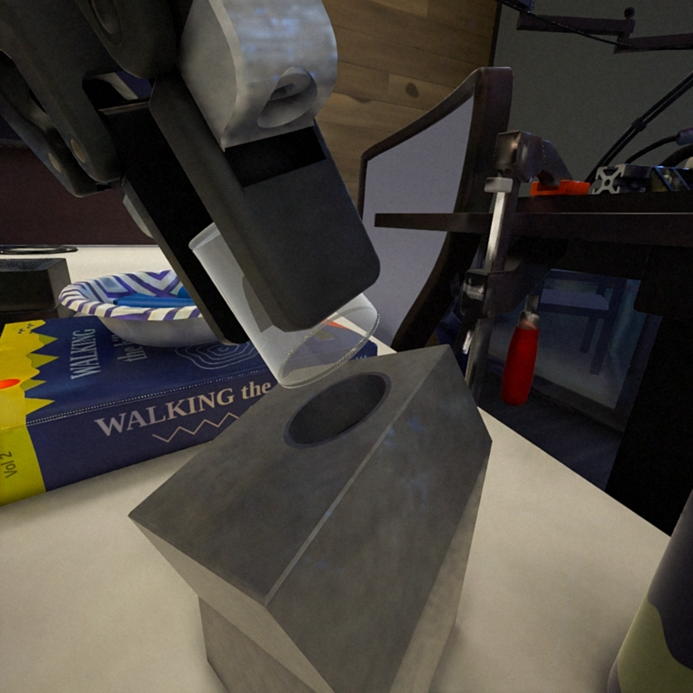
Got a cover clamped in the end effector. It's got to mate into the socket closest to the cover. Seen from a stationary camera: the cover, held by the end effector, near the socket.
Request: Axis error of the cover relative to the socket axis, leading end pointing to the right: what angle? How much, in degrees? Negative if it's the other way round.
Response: 7

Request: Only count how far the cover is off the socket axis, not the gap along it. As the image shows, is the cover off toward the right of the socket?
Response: Yes

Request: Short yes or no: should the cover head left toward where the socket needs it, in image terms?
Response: Yes

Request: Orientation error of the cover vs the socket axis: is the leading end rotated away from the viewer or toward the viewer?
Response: away

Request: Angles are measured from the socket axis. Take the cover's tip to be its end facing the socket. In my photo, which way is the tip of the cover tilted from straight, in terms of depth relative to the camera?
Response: Away from the camera

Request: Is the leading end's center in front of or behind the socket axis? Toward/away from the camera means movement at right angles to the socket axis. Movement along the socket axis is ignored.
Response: in front

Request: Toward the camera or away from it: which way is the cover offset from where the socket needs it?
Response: Toward

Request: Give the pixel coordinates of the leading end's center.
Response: (327, 345)

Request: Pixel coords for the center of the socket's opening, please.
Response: (336, 406)

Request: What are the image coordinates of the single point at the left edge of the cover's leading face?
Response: (278, 381)

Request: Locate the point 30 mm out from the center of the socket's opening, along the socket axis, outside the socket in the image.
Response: (277, 305)

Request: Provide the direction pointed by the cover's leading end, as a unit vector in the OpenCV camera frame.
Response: [0.54, 0.75, 0.38]

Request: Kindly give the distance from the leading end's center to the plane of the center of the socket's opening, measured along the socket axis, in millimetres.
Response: 18.6

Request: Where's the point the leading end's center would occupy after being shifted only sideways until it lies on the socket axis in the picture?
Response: (301, 345)

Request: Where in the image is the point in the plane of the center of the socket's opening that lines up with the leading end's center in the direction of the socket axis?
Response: (366, 414)

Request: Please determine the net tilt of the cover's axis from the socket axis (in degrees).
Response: 9
